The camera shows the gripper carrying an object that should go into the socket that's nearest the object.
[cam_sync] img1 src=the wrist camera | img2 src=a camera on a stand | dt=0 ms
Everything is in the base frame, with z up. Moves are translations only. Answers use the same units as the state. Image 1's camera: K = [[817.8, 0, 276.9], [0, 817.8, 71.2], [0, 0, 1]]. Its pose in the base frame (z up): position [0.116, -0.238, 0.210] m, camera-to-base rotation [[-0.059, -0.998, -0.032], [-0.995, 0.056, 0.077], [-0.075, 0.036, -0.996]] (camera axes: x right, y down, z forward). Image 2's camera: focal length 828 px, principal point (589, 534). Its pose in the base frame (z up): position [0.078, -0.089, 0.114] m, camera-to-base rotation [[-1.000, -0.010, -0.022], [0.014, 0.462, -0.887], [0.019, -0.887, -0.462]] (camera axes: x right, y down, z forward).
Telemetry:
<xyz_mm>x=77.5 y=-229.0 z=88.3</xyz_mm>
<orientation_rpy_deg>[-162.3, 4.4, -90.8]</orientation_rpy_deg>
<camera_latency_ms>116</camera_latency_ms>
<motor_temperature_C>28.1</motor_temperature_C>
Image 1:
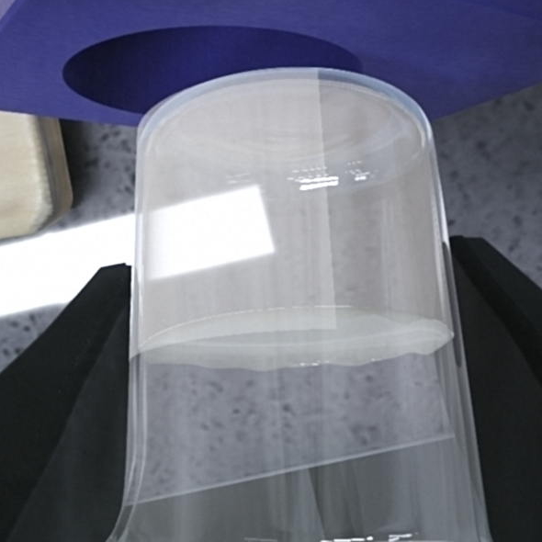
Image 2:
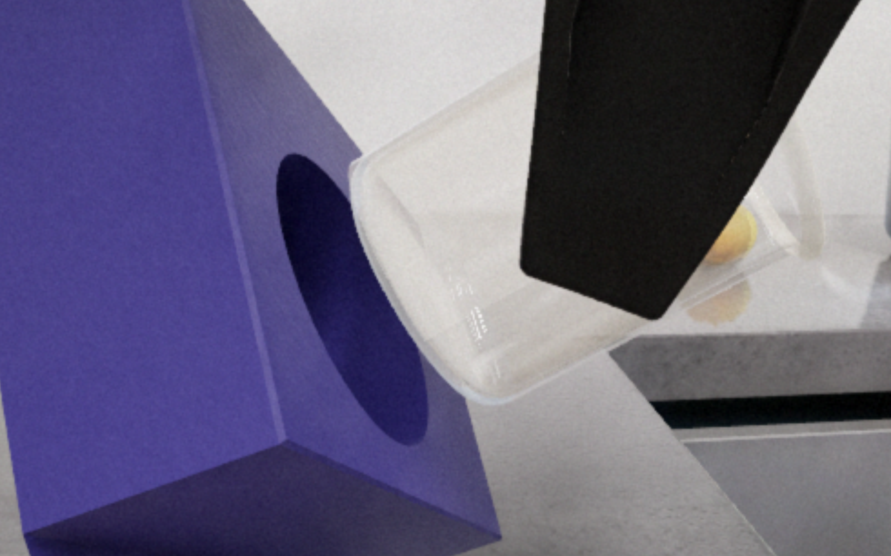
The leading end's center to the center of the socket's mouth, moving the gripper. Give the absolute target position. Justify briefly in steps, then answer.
Now at x=77.5 y=-229.0 z=88.3
Move by x=6.6 y=10.1 z=0.8
x: 77.5 + 6.6 = 84.1
y: -229.0 + 10.1 = -218.9
z: 88.3 + 0.8 = 89.1
Final answer: x=84.1 y=-218.9 z=89.1
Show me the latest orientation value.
[-162.3, 4.4, -90.8]
